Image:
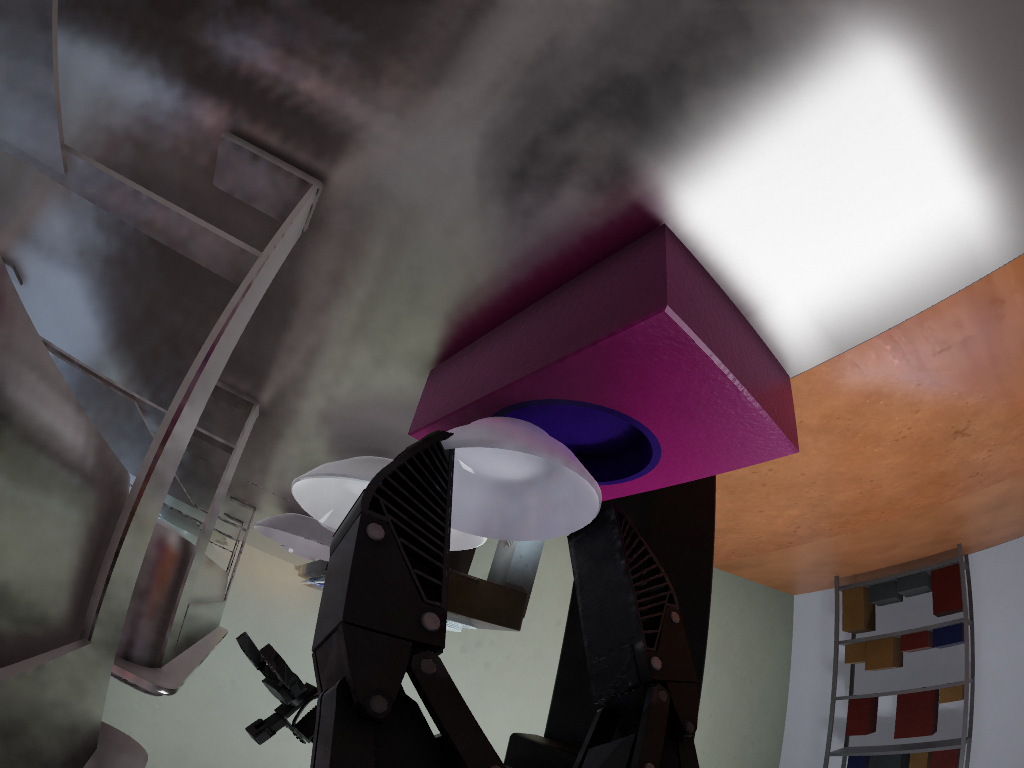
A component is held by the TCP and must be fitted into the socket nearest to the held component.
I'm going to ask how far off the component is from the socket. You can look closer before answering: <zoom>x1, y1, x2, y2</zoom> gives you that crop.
<zoom>220, 180, 670, 630</zoom>
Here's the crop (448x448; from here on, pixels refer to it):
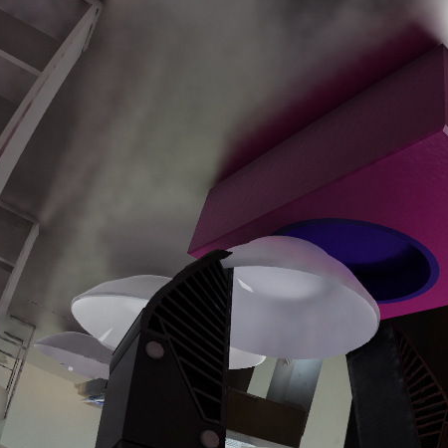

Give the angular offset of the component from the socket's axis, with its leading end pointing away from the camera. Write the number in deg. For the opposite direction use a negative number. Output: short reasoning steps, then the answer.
If it were straight, the component would be seen about 64° from end-on
It's seen about 57° from end-on
Its tail end leans 64 - 57 = 7° toward the camera, so its leading end points away from the camera
Answer: +7

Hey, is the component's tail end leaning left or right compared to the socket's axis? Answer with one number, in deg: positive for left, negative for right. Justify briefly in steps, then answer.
Leading end at (285, 264)
20 mm back along its center line: (278, 310)
If it were straight, that would be at (274, 312)
The difference has a component of 4.8 px right
At about 2.81 px/mm, that's 4.8 / 2.81 = 1.7 mm
Its tail end leans asin(1.7 / 20) = 5° that way, so its leading end points left
Answer: -5

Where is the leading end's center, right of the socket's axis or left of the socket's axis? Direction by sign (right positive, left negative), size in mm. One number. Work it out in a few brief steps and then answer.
Leading end at (285, 264), socket at (350, 267)
Gap along the axis ≈ 7.2 mm
Pushed straight in, it lands at (289, 247)
Its miss has a component of 63.8 px left
Scale that way ≈ 2.58 px/mm
Offset = 63.8 / 2.58 = 24.7 mm
Answer: -24.7

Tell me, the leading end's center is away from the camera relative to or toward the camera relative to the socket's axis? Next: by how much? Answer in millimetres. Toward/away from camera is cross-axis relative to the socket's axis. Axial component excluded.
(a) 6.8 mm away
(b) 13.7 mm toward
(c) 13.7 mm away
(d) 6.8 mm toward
d

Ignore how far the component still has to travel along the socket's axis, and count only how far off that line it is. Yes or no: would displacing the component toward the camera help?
No

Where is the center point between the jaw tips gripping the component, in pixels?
(282, 290)

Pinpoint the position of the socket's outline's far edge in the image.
(340, 298)
